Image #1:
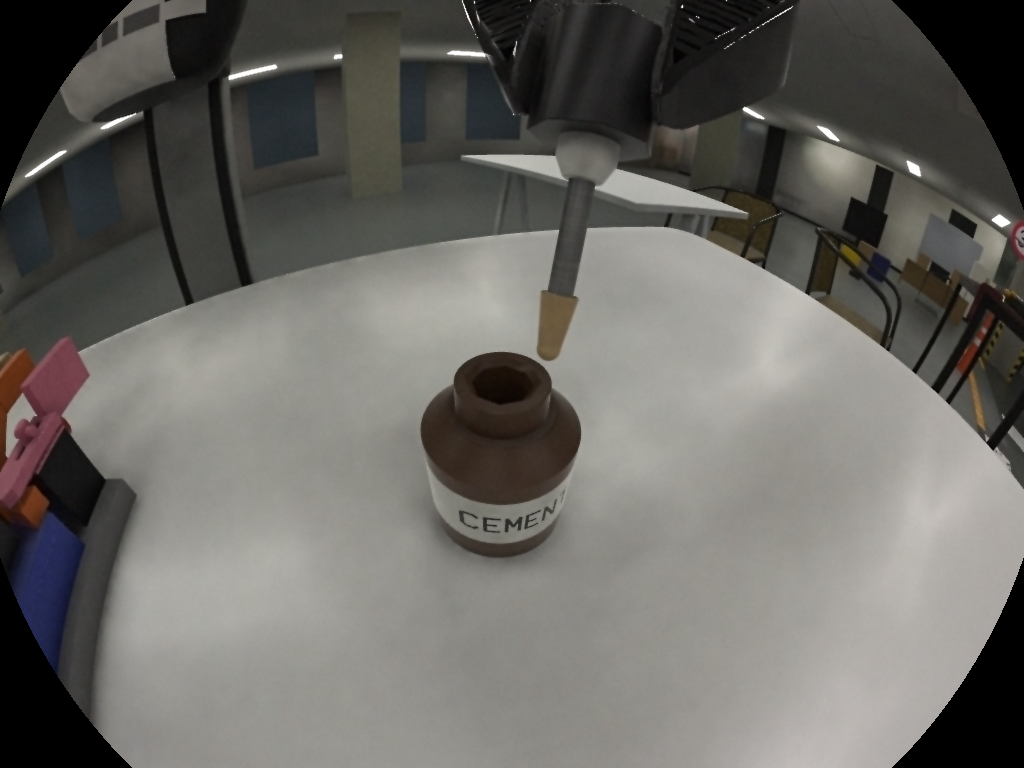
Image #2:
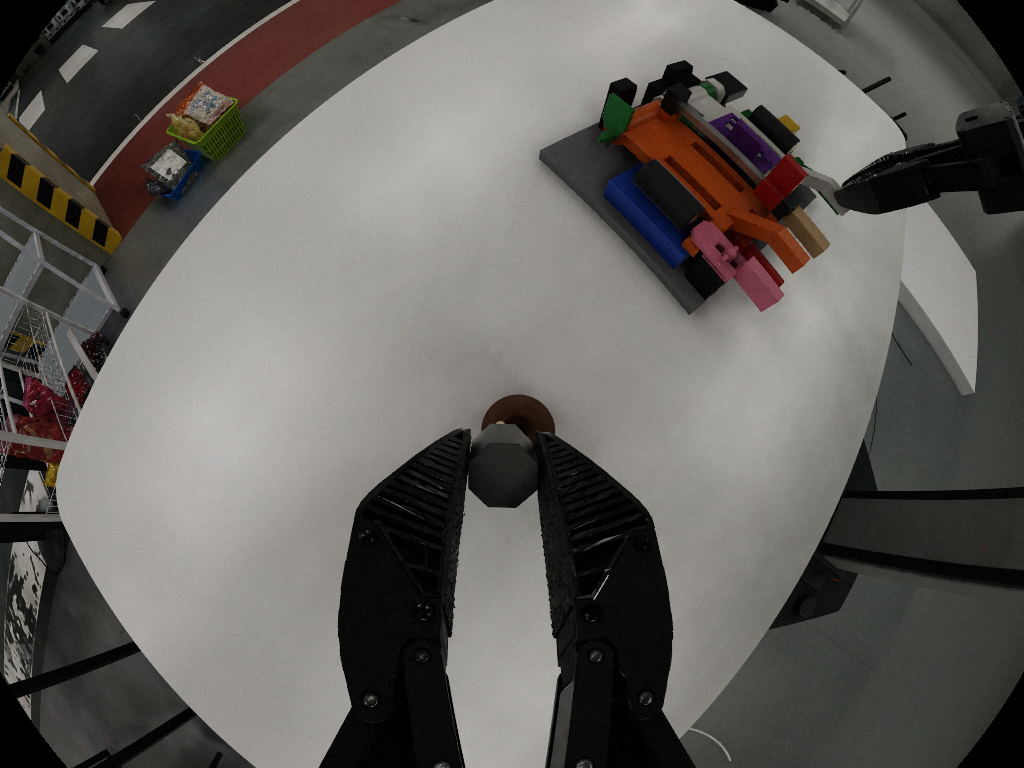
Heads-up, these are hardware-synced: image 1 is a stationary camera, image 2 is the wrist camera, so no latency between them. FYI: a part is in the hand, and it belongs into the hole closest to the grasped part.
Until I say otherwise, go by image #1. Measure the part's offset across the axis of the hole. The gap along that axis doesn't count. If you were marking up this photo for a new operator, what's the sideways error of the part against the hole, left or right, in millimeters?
Right, 8.8 mm
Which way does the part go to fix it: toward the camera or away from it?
Away from the camera, 4.5 mm.
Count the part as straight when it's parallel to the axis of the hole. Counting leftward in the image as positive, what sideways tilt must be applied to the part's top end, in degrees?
6°
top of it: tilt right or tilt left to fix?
left
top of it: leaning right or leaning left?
right
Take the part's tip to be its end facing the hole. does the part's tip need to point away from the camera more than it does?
yes
